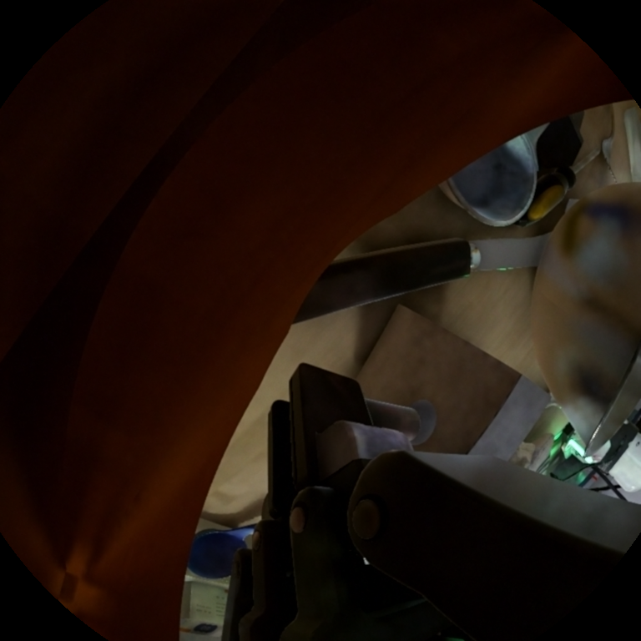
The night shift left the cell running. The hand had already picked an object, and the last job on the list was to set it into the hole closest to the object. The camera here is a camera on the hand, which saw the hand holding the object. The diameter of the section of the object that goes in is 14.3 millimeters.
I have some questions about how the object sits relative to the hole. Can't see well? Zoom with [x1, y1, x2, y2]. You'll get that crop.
[370, 370, 470, 470]
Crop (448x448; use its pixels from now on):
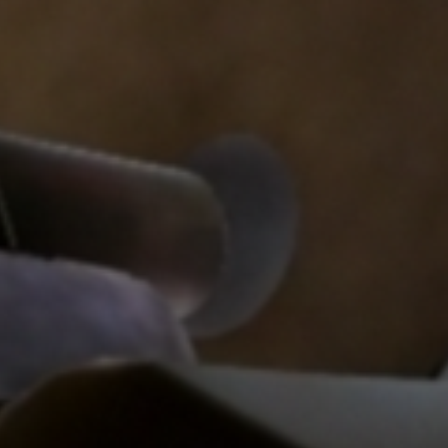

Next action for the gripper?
Tilt the object's back end 5° toward the top of the picture and 6° further from the camera, pivoting on its leading end. Move the object 2 mm toward the top of the picture. Then slide it straight in.

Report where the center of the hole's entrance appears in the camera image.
(216, 234)

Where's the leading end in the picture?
(170, 246)

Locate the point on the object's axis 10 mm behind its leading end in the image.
(95, 237)

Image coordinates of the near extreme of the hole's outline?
(292, 252)

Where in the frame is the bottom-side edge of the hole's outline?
(185, 334)

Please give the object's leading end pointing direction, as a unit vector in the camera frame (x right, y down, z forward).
[0.85, 0.33, 0.42]

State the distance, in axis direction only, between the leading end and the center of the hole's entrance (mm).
6

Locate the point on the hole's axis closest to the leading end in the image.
(170, 222)

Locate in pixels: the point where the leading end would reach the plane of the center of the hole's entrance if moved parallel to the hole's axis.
(216, 258)
